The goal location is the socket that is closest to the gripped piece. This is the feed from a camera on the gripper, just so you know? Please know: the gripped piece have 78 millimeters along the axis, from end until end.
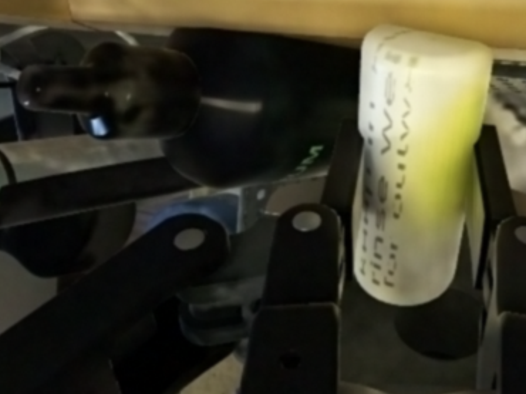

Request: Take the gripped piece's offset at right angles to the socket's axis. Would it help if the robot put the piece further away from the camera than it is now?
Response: Yes

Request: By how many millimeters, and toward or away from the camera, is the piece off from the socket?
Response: 3.5 mm toward the camera.

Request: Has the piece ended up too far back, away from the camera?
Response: No

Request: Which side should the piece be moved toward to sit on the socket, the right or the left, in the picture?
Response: right

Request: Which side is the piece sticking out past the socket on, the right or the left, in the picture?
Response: left

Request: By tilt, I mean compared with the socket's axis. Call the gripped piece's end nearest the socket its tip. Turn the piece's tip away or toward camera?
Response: toward

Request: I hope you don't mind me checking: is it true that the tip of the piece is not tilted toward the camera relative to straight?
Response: Yes

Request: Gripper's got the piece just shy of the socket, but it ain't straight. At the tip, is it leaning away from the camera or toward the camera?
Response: Away
